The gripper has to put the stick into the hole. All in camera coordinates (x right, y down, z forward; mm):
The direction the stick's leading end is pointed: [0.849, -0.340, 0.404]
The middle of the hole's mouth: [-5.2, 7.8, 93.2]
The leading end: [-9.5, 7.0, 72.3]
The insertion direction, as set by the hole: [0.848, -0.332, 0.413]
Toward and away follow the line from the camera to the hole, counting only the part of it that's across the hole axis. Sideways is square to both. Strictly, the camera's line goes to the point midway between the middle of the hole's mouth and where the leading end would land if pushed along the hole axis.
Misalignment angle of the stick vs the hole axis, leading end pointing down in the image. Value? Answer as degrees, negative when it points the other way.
0
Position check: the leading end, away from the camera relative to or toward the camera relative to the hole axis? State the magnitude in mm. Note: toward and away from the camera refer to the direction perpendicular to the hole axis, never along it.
18 mm toward
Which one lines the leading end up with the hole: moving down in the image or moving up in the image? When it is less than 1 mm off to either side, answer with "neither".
Down
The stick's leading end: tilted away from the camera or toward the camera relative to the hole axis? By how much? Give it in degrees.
1° toward
